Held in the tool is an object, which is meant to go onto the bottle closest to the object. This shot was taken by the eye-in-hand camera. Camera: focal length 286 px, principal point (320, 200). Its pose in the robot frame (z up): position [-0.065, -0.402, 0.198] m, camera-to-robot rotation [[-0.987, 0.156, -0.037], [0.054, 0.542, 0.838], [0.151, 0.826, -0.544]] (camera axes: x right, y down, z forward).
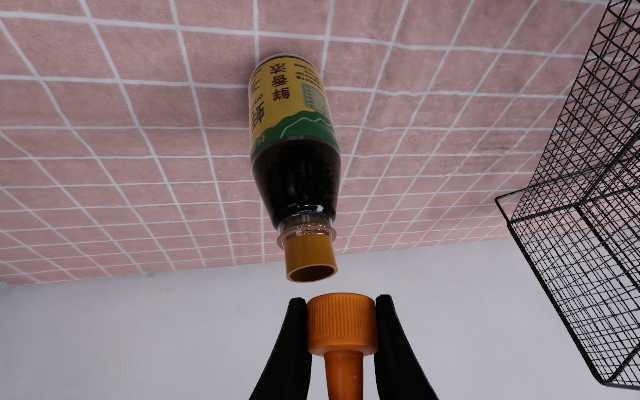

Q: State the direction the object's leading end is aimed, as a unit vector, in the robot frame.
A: [-0.15, 0.09, -0.99]
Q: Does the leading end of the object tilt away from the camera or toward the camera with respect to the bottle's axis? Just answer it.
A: Away
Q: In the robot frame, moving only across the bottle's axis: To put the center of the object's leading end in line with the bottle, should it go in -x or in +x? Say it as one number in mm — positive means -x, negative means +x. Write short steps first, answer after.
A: Move right ≈ -10.9 mm, along [-1.00, -0.01, 0.00]
Move away from the camera ≈ -0.7 mm, along [-0.01, 1.00, 0.00]
x: -10.9 × -1.0 + -0.7 × -0.01 = 10.9 mm
Answer: -10.9
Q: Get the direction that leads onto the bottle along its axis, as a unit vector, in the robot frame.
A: [0.00, 0.00, -1.00]
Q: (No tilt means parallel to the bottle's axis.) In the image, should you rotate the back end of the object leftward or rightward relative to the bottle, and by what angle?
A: Rightward, 8°
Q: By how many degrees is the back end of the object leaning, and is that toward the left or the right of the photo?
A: 8°, toward the left.
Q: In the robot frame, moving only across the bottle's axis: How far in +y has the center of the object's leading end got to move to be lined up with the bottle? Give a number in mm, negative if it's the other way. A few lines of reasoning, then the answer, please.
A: Move right ≈ -10.9 mm, along [-1.00, -0.01, 0.00]
Move away from the camera ≈ -0.7 mm, along [-0.01, 1.00, 0.00]
y: -10.9 × -0.01 + -0.7 × 1.0 = -0.6 mm
Answer: -0.6
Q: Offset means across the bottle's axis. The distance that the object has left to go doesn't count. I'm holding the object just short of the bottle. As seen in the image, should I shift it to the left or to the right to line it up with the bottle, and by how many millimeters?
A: To the left, 10.9 mm
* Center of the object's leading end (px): (340, 304)
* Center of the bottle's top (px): (312, 273)
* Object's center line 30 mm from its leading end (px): (344, 381)
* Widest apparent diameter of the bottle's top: 52 px
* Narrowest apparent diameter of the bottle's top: 17 px
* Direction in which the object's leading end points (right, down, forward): [0.00, -0.79, 0.61]
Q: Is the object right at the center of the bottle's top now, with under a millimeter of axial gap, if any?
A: No
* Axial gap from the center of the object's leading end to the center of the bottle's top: 16.1 mm
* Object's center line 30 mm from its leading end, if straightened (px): (355, 380)
